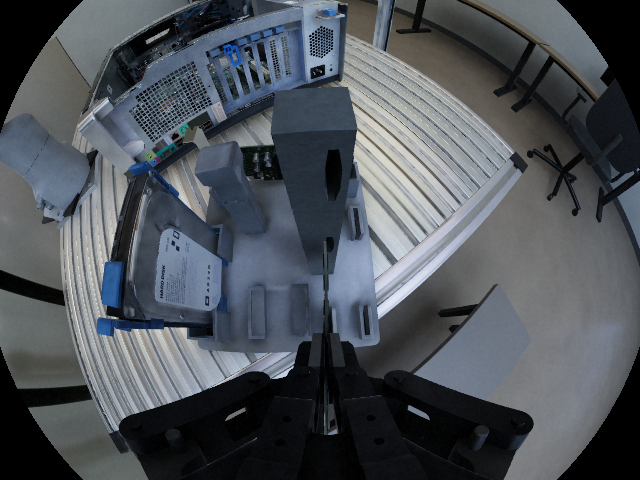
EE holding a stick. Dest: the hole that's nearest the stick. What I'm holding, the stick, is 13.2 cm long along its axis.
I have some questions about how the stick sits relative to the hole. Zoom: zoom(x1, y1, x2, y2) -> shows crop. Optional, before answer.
zoom(180, 190, 420, 430)
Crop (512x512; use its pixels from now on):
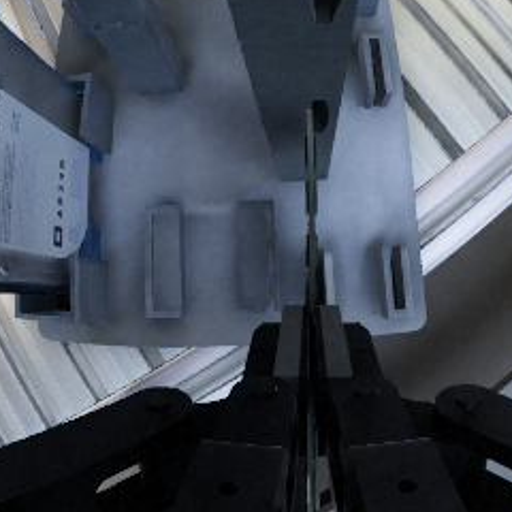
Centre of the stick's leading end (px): [309, 123]
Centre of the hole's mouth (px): [319, 118]
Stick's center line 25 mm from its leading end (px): [310, 206]
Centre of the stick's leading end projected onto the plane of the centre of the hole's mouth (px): [308, 111]
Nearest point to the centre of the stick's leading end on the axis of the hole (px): [319, 129]
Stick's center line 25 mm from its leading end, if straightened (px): [314, 206]

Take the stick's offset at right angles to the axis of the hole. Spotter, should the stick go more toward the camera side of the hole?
No

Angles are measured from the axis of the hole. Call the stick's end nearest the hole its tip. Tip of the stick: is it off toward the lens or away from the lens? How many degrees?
Toward the lens, 2°

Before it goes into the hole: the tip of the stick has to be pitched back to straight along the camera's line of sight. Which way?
Away from the lens
